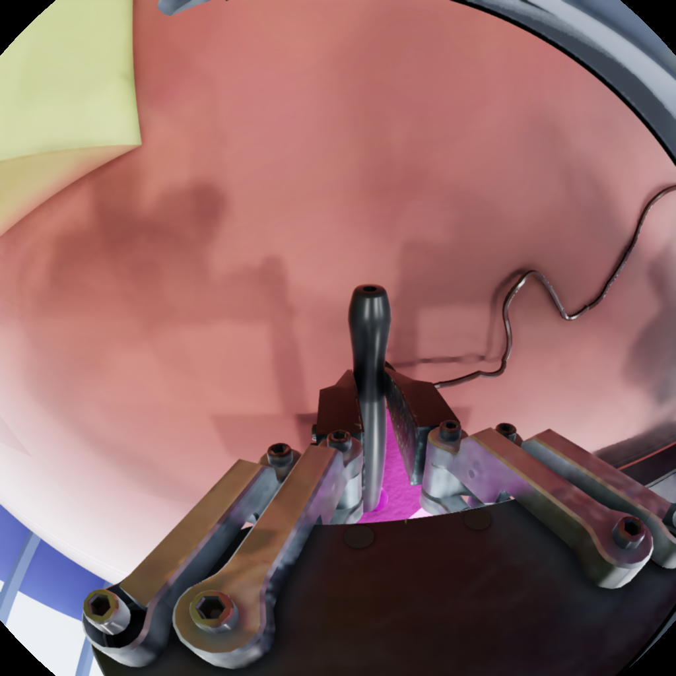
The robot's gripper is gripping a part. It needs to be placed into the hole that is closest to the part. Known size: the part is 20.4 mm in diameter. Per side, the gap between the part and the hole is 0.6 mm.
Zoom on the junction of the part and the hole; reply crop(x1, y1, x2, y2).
crop(310, 430, 430, 550)
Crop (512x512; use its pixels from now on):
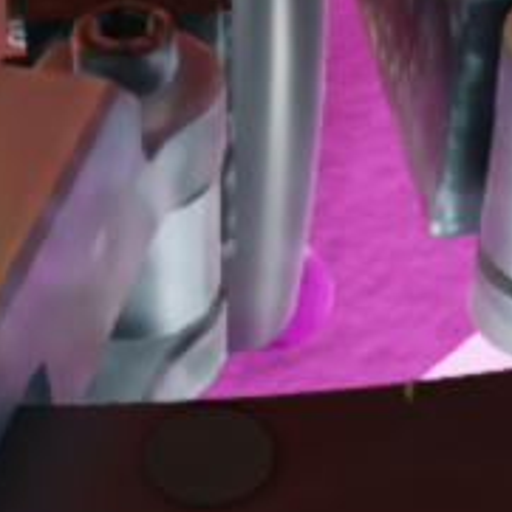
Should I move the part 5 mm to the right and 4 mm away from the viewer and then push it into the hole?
Yes. It's already straight, so go ahead.
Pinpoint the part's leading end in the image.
(231,300)
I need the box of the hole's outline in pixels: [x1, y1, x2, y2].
[193, 233, 334, 351]
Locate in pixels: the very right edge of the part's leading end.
(295,302)
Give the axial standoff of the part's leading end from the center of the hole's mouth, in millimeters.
3 mm
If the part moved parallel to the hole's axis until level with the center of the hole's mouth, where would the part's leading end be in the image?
(231,310)
